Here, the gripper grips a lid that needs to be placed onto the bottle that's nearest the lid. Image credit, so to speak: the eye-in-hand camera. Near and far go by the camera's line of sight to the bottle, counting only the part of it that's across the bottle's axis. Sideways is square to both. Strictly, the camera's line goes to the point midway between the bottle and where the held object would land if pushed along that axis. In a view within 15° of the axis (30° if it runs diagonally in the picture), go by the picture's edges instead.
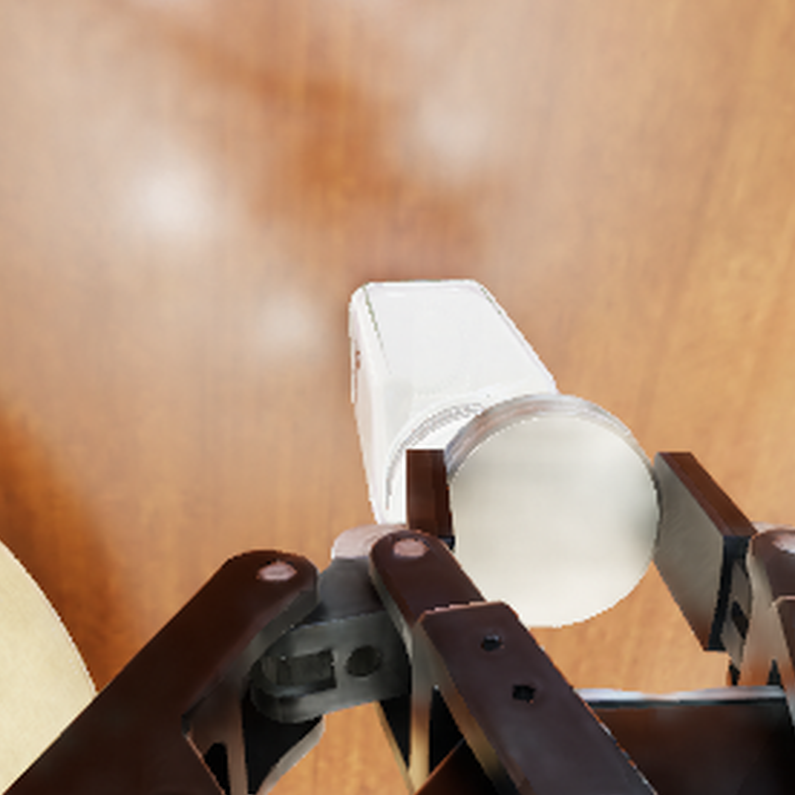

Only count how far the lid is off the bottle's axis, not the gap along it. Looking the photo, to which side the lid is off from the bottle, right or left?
Right
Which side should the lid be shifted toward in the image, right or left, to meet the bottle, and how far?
Left, 10.1 mm
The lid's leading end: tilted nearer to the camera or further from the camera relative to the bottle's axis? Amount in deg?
12° further
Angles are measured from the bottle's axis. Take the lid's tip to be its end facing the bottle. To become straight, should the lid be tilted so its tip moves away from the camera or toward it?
It should be tilted so its tip moves toward the camera.
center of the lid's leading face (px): [539, 502]
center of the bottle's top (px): [487, 511]
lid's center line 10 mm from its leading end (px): [548, 519]
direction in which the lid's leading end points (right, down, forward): [-0.04, -0.25, 0.97]
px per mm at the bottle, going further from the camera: 4.1
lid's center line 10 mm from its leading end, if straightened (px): [553, 528]
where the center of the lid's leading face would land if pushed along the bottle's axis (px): [532, 489]
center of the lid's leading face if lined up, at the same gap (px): [493, 525]
